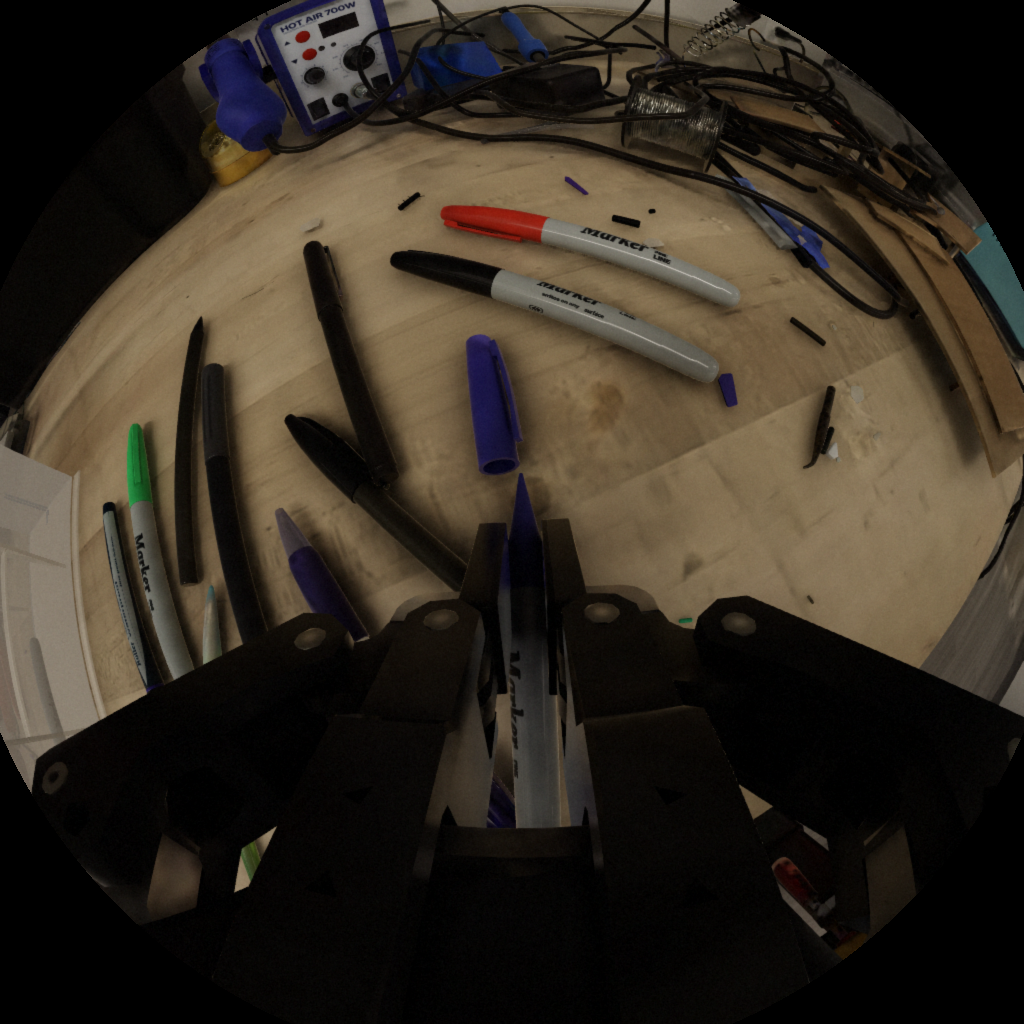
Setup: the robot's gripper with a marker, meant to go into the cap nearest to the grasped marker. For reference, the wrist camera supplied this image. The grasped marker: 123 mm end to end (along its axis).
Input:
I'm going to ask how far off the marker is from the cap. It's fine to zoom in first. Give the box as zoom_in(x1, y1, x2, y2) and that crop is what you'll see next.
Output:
zoom_in(440, 410, 610, 580)
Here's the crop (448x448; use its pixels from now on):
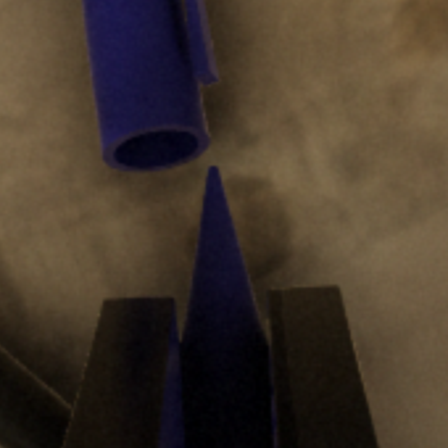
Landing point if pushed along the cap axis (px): (205, 128)
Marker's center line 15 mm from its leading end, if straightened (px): (239, 305)

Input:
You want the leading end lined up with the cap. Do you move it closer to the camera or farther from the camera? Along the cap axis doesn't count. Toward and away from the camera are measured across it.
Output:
Farther

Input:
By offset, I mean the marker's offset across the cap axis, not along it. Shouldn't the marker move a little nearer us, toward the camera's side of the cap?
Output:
No
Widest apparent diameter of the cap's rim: 86 px
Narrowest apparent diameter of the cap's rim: 35 px
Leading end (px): (213, 167)
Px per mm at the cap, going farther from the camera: 3.8

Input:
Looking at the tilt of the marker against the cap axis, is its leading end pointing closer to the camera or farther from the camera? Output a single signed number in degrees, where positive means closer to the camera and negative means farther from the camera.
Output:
-5

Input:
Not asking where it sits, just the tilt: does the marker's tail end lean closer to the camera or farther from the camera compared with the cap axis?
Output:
Closer
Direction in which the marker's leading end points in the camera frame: [-0.04, -0.93, 0.37]

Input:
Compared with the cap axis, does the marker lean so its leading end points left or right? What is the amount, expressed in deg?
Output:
7° right

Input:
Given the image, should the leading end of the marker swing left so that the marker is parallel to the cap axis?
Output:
Yes
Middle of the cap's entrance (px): (156, 149)
